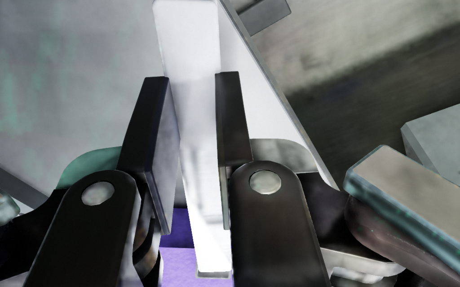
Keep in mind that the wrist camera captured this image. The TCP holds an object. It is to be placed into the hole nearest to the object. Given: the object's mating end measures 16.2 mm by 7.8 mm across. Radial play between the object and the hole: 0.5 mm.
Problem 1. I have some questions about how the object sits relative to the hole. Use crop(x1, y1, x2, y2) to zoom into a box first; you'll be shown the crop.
crop(150, 157, 280, 287)
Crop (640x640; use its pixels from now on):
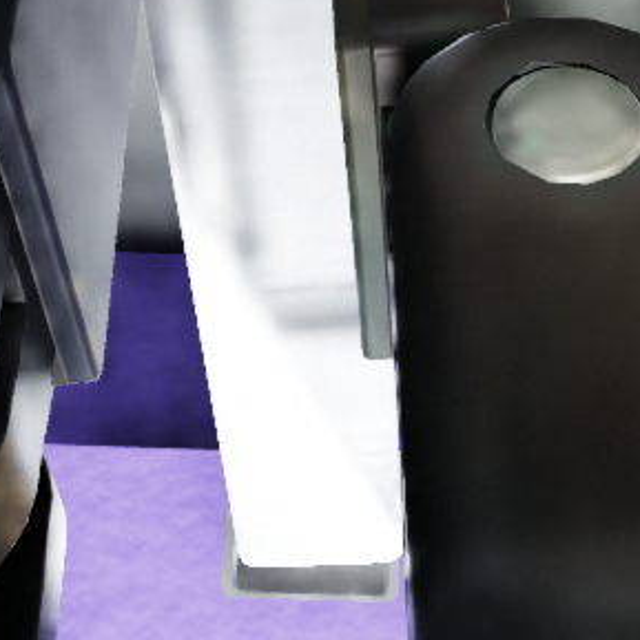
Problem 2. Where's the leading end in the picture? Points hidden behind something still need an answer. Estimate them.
[324, 534]
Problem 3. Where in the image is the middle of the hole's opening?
[311, 551]
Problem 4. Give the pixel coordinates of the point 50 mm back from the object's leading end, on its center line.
[290, 205]
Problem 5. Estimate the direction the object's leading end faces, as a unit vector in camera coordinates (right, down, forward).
[0.03, 0.78, 0.63]
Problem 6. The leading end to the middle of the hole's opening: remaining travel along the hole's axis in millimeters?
Can't tell exactly when looking along the axis: roughly 7 to 27 mm. A side view would help.
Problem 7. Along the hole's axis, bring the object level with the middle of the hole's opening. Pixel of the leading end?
[322, 569]
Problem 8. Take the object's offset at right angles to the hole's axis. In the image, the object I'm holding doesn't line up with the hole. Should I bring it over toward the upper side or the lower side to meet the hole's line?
upper
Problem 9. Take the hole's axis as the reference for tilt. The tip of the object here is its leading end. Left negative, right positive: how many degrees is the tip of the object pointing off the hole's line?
4°
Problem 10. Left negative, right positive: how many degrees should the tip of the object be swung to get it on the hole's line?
-4°
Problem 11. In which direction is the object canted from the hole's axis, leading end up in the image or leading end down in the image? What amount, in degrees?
Down, 17°
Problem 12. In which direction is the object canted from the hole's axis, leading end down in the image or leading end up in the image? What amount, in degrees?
Down, 17°
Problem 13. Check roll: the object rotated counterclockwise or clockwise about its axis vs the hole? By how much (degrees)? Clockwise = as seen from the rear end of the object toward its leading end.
Counterclockwise, 5°
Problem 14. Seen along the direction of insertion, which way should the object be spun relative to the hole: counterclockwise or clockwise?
It should be spun clockwise.
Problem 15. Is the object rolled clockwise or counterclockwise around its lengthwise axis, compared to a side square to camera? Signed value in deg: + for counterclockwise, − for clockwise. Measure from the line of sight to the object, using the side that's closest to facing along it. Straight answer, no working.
-4
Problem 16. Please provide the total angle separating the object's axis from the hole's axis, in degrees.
17°
